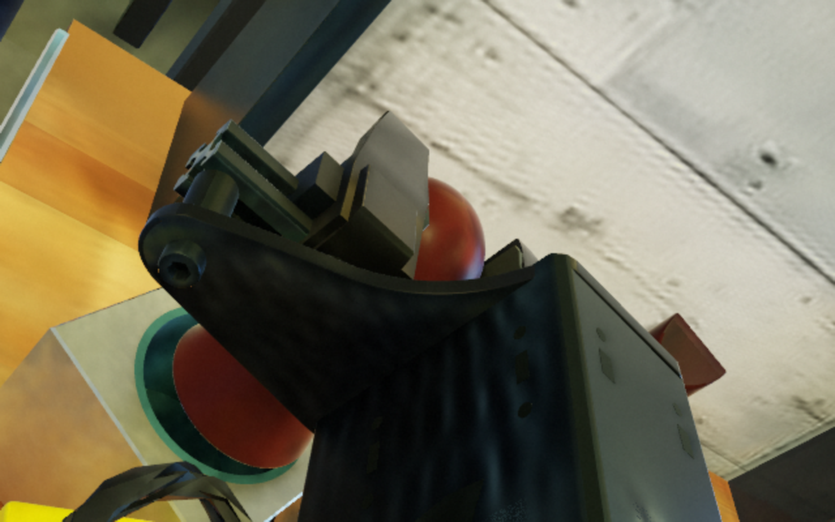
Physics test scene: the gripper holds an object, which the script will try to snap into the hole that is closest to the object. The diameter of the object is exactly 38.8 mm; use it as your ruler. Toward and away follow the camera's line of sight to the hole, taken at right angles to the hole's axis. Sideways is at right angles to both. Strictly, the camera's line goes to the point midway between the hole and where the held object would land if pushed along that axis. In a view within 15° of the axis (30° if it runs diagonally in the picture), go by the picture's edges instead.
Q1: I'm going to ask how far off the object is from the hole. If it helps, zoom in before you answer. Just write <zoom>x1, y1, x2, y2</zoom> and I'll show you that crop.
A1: <zoom>0, 42, 480, 522</zoom>
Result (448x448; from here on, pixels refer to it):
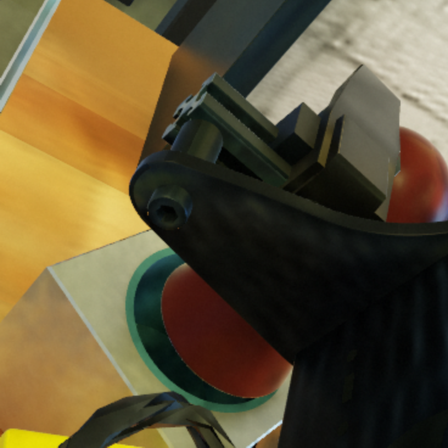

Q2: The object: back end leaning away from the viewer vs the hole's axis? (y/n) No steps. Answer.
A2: Yes

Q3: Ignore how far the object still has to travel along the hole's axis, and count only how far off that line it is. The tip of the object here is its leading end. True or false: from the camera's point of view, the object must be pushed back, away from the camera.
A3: True

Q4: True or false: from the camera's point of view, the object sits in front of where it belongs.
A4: True

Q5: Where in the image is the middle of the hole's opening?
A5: (212, 325)

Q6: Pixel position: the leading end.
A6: (227, 328)

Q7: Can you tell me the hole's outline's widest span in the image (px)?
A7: 170

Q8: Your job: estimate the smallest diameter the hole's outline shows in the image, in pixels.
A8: 127

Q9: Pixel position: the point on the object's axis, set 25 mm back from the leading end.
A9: (290, 273)

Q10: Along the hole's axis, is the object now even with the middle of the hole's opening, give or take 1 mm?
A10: No

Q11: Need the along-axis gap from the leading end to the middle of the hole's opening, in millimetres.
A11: 5.2

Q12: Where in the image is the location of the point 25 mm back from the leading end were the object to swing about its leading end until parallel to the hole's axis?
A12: (285, 277)

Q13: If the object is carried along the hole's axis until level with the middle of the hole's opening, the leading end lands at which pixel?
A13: (216, 338)

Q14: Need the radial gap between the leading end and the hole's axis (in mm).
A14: 3.7
